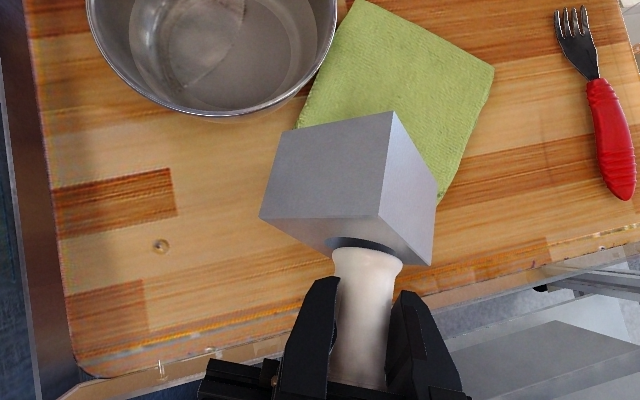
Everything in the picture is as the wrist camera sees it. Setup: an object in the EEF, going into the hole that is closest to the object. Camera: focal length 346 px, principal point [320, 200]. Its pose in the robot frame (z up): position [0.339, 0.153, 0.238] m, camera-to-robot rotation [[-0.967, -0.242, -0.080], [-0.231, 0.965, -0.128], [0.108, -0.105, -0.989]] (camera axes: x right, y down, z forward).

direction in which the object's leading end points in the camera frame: [0.20, -0.91, 0.36]
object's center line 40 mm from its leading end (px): [352, 355]
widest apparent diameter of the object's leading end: 71 px
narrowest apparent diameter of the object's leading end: 16 px
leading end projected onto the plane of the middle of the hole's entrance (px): [367, 252]
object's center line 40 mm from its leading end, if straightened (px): [351, 355]
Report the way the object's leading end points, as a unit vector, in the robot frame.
[0.00, -0.97, -0.24]
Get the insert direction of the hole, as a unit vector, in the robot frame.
[0.00, -0.97, -0.24]
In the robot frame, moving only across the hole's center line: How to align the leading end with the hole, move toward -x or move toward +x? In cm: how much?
+x, 0.45 cm
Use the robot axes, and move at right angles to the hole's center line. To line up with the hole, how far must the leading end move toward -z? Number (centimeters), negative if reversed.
-0.25
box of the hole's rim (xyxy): [324, 236, 396, 259]
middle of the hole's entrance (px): [359, 248]
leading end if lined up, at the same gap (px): [358, 253]
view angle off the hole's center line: 76°
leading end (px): [367, 256]
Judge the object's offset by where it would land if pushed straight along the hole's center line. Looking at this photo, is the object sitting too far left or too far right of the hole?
It's sitting too far right.
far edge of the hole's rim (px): [358, 257]
